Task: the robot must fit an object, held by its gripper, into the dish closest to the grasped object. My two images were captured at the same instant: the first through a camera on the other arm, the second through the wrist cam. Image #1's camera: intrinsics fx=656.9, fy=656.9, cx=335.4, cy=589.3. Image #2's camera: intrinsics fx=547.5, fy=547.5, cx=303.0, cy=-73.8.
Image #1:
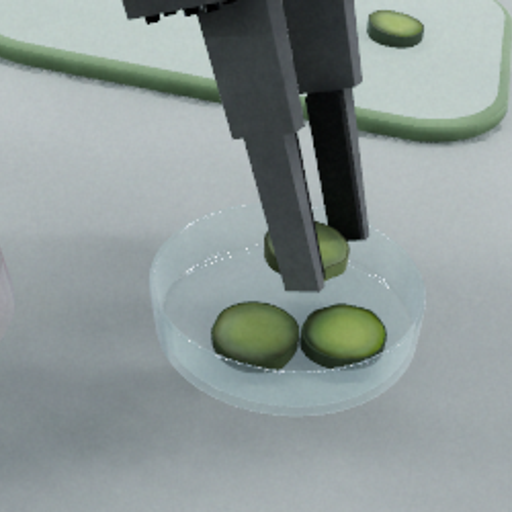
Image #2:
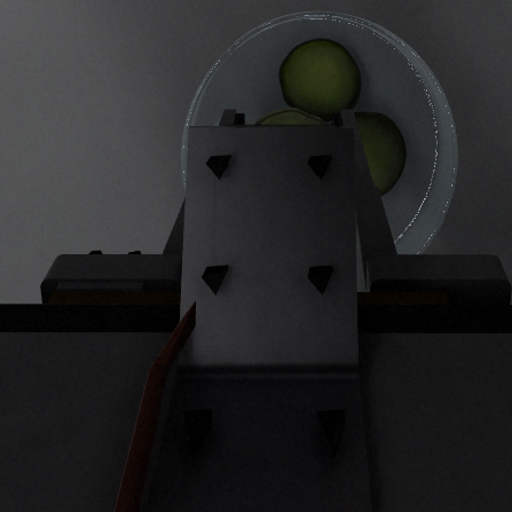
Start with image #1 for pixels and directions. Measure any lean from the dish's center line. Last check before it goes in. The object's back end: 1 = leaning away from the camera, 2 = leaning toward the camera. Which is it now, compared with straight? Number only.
1
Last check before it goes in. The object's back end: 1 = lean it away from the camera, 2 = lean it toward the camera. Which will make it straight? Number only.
2
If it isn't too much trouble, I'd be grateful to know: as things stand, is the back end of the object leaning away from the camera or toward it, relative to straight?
Away
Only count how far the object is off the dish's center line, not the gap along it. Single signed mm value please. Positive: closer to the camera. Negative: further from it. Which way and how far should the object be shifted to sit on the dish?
10
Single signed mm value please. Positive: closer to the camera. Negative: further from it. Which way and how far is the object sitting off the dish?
-10
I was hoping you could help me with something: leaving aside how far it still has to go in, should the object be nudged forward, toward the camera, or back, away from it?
forward
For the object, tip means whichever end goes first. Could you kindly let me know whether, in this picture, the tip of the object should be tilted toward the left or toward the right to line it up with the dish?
The tip should be tilted toward the right.
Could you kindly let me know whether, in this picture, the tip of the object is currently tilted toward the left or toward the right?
The tip is tilted toward the left.
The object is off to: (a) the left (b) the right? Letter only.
b
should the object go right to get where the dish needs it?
no
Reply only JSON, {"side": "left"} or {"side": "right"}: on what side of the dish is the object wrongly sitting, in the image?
{"side": "right"}
